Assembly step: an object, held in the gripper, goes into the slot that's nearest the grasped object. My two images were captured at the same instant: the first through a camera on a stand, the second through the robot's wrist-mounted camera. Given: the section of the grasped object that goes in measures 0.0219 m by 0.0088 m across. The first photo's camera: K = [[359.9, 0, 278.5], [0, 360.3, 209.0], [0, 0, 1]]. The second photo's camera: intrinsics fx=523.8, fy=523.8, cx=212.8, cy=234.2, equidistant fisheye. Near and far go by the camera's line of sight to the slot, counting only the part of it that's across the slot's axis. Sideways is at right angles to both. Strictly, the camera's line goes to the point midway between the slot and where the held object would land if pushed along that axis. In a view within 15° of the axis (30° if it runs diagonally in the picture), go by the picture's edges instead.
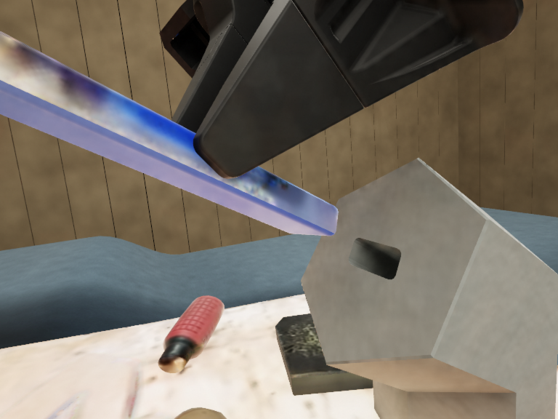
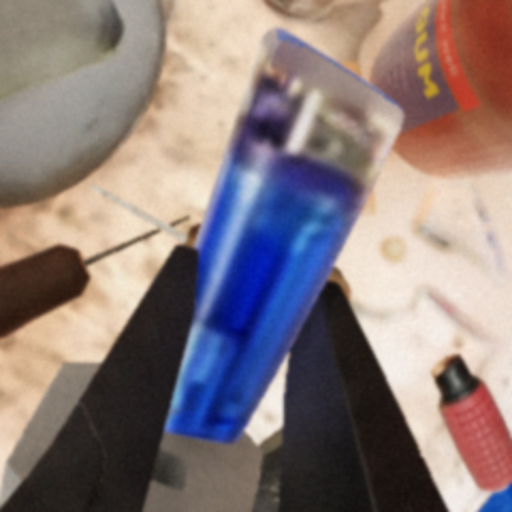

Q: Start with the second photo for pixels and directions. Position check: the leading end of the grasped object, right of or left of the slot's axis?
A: right
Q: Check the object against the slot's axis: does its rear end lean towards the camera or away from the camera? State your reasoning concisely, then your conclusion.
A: If it were straight, the object would be seen about 37° from end-on
It's seen about 40° from end-on
Its rear end leans 40 - 37 = 3° away from the camera, so its leading end points towards the camera
So: away
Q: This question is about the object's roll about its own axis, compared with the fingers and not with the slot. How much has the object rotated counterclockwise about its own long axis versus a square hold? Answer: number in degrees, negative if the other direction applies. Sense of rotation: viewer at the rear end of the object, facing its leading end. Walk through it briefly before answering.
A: Across its leading end, its midline runs from x=142, y=416 to x=234, y=434
Square in the fingers, that would run from x=142, y=416 to x=234, y=433
So it's rolled about 1° clockwise
So: -1
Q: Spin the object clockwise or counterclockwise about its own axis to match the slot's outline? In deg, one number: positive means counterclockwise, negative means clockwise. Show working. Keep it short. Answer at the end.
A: Across its leading end, its midline runs from x=142, y=416 to x=234, y=434
Matched to the slot, that would run from x=143, y=409 to x=233, y=440
So it's rolled about 11° counterclockwise
So: -11
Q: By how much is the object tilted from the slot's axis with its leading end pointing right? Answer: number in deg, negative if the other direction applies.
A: 8
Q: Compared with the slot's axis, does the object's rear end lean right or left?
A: left
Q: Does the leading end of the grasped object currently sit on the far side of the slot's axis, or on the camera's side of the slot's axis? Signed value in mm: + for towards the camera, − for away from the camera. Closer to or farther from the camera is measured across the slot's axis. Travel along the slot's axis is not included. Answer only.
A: 0.2
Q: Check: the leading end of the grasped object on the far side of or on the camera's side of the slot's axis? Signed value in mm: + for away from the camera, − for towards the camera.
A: -0.2
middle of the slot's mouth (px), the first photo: x=372, y=257
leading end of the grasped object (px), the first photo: x=314, y=222
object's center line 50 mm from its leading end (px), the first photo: x=152, y=147
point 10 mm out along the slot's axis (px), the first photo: x=350, y=244
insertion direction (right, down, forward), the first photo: [0.78, 0.43, 0.45]
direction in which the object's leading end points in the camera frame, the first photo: [0.76, 0.34, 0.56]
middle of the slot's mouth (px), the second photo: x=147, y=460
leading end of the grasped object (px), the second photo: x=189, y=425
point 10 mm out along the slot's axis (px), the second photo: x=159, y=442
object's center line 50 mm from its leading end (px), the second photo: x=269, y=239
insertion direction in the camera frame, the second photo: [-0.38, 0.74, 0.56]
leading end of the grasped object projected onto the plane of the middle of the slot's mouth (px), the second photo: x=157, y=468
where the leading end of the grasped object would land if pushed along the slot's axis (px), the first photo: x=367, y=252
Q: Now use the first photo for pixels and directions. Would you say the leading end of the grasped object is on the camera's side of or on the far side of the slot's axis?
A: far side
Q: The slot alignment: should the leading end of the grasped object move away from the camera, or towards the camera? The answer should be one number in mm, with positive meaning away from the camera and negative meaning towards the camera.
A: -3.2
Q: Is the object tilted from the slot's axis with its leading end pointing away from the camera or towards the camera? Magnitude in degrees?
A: away, 7°
